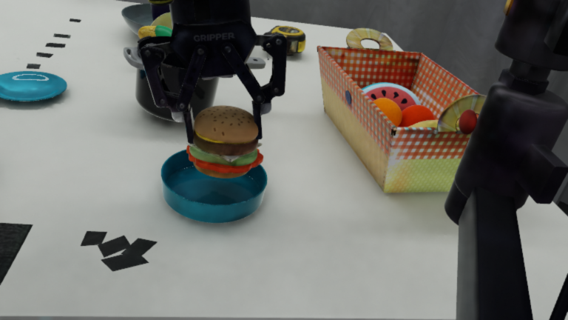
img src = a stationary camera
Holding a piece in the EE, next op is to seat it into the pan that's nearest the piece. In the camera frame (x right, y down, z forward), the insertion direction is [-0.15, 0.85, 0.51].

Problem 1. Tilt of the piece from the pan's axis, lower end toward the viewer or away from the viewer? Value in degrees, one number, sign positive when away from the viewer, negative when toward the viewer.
-5
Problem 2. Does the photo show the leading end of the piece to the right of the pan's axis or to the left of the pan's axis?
right
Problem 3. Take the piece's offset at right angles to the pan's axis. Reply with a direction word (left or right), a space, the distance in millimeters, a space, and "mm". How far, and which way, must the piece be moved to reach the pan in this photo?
left 6.0 mm
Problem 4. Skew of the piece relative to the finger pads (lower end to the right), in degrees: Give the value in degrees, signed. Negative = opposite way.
-13
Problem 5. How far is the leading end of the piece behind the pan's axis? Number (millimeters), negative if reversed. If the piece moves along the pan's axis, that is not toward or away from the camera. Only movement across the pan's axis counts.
2.3
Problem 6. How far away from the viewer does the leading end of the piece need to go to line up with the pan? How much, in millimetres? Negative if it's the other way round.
-2.3
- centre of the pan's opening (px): x=215, y=173
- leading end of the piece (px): x=221, y=166
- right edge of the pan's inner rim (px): x=266, y=178
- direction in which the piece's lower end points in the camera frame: [-0.15, 0.89, 0.43]
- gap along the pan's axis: 8.8 mm
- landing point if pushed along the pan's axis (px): x=220, y=172
